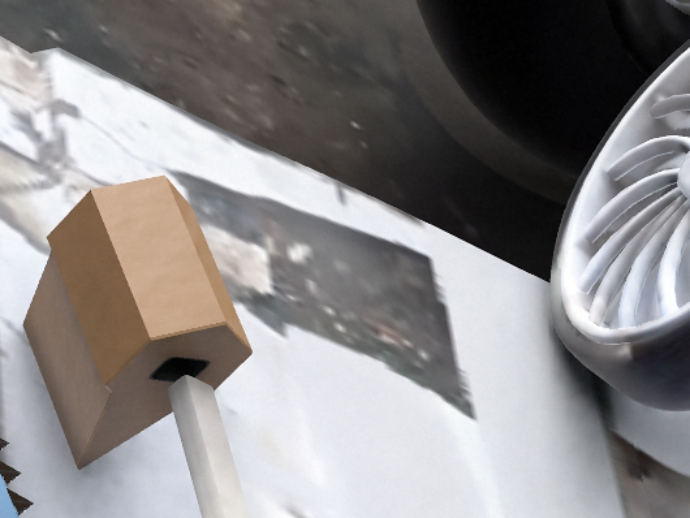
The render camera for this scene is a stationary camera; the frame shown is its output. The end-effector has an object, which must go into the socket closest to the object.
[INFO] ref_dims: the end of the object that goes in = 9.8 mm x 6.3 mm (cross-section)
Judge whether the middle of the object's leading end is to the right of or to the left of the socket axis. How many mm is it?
Right, 0.6 mm

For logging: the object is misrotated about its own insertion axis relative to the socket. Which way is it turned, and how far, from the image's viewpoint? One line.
clockwise 11 degrees

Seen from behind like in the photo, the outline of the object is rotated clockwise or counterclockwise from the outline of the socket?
clockwise

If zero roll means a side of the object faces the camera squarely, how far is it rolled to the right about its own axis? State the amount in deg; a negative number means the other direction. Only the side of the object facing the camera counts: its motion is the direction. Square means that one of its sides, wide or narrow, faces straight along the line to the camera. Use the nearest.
-33

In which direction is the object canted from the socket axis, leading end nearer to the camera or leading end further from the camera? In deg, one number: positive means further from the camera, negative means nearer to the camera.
13

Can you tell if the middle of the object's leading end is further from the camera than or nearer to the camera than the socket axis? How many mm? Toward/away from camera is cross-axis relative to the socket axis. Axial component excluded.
Further, 1.6 mm

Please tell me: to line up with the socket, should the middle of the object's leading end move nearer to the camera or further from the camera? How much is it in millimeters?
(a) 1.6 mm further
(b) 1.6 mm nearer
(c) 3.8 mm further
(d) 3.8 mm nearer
b

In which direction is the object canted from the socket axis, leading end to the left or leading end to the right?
Right

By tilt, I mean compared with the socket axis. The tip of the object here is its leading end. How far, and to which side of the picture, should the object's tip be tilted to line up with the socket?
5° to the left

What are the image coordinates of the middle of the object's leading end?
[189, 387]

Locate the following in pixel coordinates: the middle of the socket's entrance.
[179, 370]

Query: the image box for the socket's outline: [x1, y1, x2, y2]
[149, 356, 210, 383]

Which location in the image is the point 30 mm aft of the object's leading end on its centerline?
[218, 490]

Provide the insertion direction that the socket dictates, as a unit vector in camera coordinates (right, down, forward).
[-0.36, -0.80, 0.48]

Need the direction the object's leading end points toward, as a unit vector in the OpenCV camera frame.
[-0.24, -0.70, 0.67]

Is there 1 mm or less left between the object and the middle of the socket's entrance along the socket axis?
No

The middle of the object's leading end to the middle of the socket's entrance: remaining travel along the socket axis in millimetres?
4.0 mm

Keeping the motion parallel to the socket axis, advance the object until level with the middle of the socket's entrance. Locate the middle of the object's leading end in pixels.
[183, 372]

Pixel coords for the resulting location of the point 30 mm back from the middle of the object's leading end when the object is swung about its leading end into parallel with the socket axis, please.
[236, 502]
